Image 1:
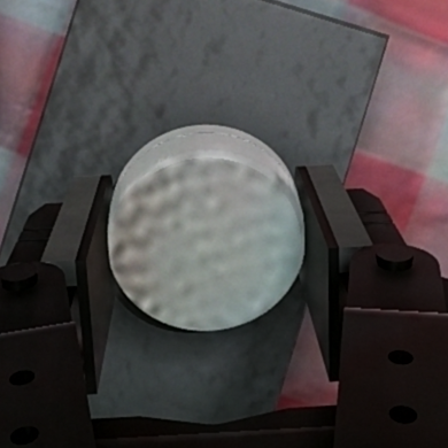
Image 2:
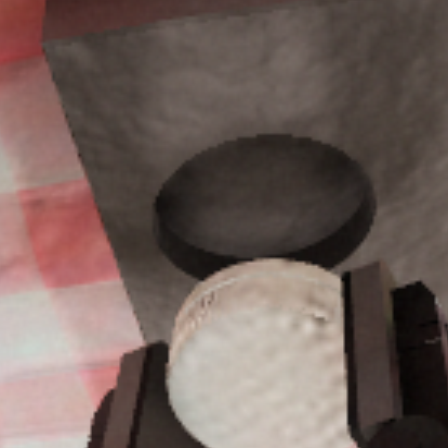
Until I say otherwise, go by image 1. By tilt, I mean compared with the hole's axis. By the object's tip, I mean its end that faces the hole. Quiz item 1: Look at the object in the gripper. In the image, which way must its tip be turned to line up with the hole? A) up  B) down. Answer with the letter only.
B
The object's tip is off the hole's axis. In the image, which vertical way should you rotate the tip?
Down
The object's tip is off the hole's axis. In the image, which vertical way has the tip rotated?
Up
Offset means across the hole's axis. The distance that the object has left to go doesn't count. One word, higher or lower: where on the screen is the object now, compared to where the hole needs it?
higher
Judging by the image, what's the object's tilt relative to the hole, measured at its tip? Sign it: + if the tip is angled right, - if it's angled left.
-2°
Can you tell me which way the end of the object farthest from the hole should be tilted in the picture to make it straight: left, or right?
Left
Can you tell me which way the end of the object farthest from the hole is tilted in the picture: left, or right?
Right
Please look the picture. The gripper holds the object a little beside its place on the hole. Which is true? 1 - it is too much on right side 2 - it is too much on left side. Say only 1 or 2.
1
